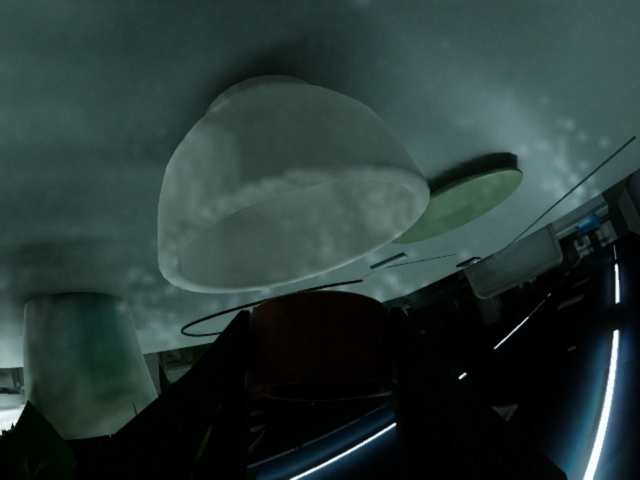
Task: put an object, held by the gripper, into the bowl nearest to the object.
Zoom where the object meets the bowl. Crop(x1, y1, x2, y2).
crop(90, 70, 470, 450)
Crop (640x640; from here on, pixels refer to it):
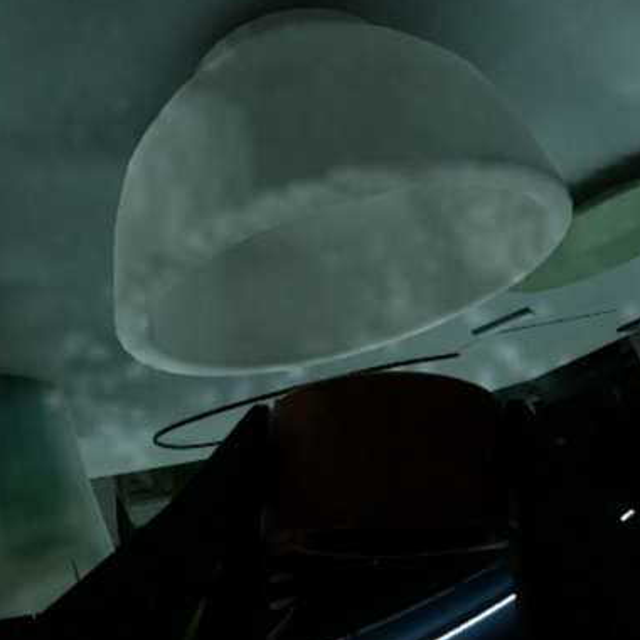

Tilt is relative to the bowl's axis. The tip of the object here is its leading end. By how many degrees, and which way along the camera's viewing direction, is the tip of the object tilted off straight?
18° away from the camera

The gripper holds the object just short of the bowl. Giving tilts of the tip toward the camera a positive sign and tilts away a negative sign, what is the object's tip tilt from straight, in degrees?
-18°

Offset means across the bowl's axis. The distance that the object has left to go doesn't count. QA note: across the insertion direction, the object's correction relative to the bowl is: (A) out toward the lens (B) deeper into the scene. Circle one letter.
A

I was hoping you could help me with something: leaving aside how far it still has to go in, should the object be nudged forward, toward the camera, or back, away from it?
forward

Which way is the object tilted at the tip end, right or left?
Right

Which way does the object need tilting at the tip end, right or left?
Left
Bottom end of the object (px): (387, 419)
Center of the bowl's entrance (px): (355, 304)
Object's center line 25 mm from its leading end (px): (390, 539)
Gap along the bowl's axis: 24.4 mm
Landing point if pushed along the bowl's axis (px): (353, 311)
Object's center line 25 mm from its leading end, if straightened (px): (423, 533)
